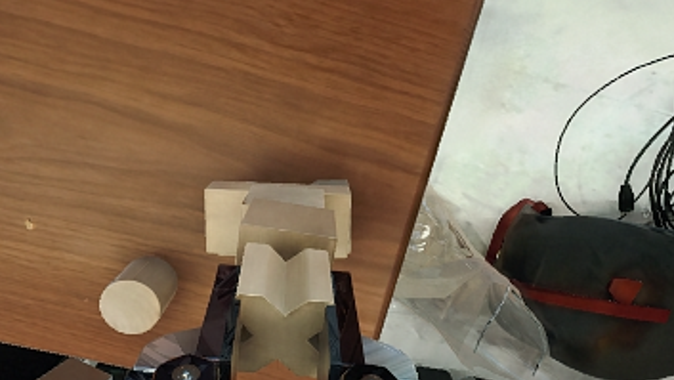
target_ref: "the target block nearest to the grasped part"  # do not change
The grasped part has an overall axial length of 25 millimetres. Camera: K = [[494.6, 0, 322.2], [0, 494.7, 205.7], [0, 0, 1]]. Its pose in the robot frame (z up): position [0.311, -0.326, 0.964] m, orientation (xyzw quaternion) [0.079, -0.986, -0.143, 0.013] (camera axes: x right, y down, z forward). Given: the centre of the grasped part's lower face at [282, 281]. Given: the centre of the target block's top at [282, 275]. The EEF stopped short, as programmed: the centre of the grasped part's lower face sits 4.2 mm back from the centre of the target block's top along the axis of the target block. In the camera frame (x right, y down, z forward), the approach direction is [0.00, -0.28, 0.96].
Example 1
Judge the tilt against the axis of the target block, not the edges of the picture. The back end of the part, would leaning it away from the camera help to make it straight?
No
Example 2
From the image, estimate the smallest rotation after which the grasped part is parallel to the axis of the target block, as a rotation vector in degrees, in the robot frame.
[8, 4, 0]
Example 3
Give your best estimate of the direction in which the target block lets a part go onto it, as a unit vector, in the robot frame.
[0.00, 0.00, -1.00]
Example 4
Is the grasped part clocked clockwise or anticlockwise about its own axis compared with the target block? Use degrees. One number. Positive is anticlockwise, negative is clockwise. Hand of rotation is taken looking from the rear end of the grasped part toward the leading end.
+1
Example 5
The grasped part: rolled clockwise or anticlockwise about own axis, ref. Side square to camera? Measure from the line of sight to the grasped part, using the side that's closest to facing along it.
Clockwise
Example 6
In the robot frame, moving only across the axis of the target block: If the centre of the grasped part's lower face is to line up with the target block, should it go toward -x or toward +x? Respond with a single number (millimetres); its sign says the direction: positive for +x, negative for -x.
+0.5
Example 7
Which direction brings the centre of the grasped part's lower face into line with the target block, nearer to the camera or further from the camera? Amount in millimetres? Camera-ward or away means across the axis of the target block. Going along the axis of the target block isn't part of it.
Further, 0.1 mm
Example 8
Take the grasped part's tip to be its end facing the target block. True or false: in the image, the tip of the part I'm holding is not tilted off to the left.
False
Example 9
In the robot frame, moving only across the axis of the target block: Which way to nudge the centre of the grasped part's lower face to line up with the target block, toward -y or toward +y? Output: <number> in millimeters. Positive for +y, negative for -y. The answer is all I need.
+0.1
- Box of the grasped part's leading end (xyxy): [239, 241, 328, 317]
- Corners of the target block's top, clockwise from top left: [239, 223], [338, 238], [322, 324], [228, 311]
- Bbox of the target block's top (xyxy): [228, 223, 338, 324]
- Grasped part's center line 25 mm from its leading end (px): [280, 338]
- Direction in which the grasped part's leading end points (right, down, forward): [-0.05, -0.42, 0.91]
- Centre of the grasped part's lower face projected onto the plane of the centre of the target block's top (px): [283, 275]
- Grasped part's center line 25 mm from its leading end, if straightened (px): [275, 325]
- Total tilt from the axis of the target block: 9°
